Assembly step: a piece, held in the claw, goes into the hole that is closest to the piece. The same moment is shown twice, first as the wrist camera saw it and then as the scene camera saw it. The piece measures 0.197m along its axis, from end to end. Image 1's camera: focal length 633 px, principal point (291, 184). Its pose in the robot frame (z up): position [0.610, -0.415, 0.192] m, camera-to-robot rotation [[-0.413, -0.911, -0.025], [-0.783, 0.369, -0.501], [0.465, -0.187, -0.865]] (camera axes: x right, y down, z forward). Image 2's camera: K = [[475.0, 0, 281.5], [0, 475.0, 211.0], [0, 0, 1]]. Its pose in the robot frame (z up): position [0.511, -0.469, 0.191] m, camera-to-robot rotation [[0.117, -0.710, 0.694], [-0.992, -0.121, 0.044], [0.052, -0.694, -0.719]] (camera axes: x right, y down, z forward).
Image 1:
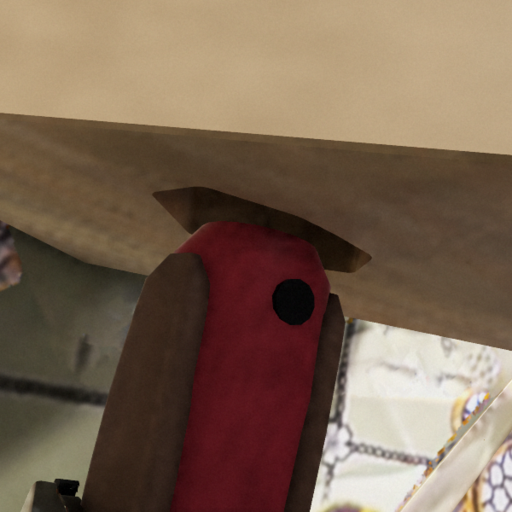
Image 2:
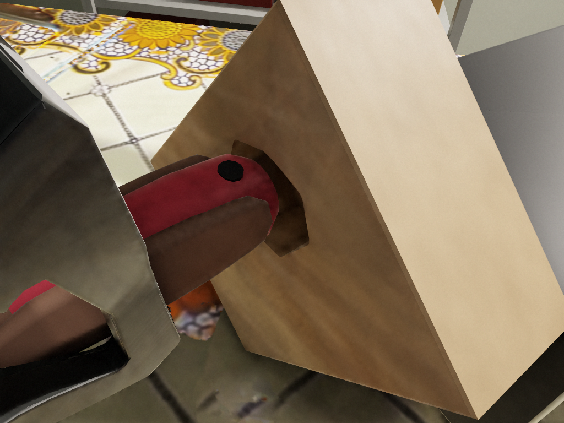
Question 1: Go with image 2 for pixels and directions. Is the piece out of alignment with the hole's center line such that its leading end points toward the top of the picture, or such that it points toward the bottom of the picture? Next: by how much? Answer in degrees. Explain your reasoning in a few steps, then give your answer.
Leading end at (259, 188)
50 mm back along its center line: (77, 285)
If it were straight, that would be at (72, 278)
The difference has a component of 7.8 px toward the bottom of the picture
At about 4.69 px/mm, that's 7.8 / 4.69 = 1.7 mm
Its back end leans asin(1.7 / 50) = 2° that way, so its leading end points toward the top of the picture
Answer: 2 degrees up
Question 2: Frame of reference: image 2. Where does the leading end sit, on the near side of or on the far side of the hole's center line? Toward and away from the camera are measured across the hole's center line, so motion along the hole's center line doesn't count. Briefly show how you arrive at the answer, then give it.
Image 2: leading end at (259, 188), hole at (265, 200)
Image 1: leading end at (260, 235), hole at (259, 234)
Let g be the gap along the axis, d the offset away from image 2's camera, and s the offset downward in image 2
s ≈ -3.7 mm
In image 2 it looks 0.0 mm out along the axis: 0.9 g + 0.44 d + 0.01 s = 0.0
In image 1 it looks 0.2 mm across the axis (right is positive): -0.87 d + 0.49 s = 0.2
Solving: g = 1.2 mm, d = -2.3 mm
Answer: Near side
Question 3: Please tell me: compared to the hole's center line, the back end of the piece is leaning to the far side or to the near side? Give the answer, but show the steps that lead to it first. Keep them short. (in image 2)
If it were straight, the piece would be seen about 64° from end-on
It's seen about 60° from end-on
Its back end leans 64 - 60 = 4° to the near side, so its leading end points to the far side
Answer: Near side
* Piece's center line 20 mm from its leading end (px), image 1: (230, 369)
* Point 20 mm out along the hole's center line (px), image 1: (221, 359)
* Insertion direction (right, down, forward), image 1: [0.26, -0.90, 0.34]
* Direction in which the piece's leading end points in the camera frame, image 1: [0.20, -0.92, 0.33]
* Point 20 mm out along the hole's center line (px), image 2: (201, 232)
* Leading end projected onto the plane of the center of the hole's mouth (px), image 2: (262, 186)
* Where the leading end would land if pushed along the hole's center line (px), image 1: (262, 228)
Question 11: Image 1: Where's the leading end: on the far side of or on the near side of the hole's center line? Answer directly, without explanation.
Near side
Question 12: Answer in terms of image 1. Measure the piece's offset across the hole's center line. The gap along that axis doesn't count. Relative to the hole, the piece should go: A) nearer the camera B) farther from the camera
B
